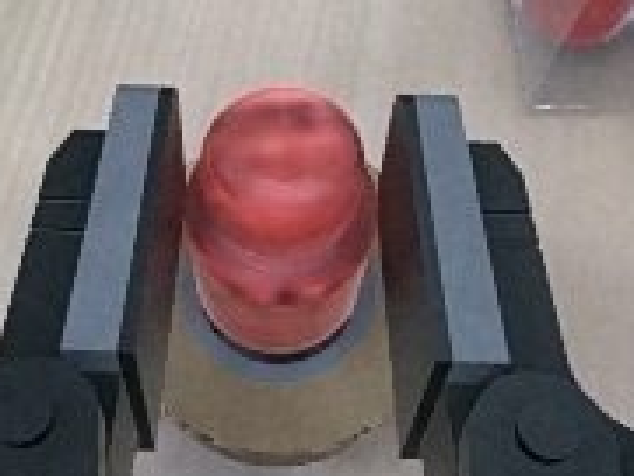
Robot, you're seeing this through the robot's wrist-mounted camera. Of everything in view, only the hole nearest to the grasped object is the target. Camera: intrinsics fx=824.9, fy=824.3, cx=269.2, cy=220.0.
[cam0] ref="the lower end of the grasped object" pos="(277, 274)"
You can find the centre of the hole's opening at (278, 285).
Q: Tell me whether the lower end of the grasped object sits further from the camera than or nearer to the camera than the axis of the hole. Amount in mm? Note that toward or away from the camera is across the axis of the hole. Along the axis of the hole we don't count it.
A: 2 mm nearer
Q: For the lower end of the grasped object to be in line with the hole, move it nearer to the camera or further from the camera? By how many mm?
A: 2 mm further
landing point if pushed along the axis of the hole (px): (277, 293)
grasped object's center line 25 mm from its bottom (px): (279, 226)
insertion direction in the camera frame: [0.00, 0.35, 0.94]
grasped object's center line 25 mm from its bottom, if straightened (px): (278, 227)
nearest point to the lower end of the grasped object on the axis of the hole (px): (278, 265)
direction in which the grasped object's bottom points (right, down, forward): [0.00, 0.35, 0.94]
